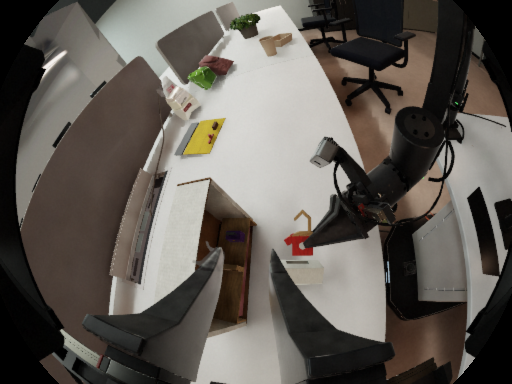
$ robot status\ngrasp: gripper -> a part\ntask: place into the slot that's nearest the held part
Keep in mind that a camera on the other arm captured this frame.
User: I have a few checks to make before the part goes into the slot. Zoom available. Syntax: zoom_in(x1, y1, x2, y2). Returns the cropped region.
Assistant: zoom_in(240, 190, 340, 290)
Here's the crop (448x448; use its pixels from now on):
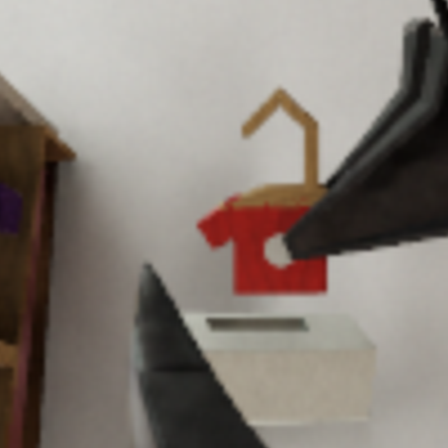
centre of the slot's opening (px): [257, 324]
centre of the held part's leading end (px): [280, 291]
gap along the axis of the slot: 13.8 mm
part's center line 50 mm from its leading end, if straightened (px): [294, 129]
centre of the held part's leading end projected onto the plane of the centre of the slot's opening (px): [275, 333]
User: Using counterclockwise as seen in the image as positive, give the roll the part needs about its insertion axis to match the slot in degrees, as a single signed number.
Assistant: 12
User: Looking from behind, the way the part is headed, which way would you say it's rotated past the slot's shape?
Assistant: Clockwise.
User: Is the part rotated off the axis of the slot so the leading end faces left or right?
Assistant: right
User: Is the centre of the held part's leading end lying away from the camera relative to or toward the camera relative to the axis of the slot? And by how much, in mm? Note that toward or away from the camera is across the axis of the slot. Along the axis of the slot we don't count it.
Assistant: Unclear from this view: somewhere between 18.0 mm toward and 1.0 mm toward. I'd look again from closer, or from another side.
